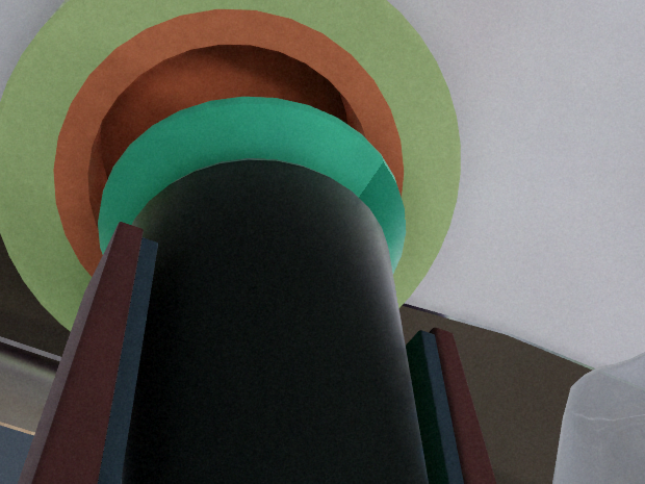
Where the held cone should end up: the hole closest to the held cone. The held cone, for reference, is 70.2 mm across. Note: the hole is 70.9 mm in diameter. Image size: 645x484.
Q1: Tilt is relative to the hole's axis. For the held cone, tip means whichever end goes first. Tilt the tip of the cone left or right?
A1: Left

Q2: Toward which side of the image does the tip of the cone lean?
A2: Right

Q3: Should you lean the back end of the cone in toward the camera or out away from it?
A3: toward

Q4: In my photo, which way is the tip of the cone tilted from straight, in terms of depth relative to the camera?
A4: Toward the camera

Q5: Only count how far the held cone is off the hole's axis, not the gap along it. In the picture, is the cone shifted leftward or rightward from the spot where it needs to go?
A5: It's shifted rightward.

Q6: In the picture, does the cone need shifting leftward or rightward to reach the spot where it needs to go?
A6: It needs shifting leftward.

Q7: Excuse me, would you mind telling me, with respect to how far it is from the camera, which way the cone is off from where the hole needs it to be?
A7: Too far from the camera

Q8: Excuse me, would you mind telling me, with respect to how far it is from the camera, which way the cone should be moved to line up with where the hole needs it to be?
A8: Nearer the camera

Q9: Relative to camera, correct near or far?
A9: Near
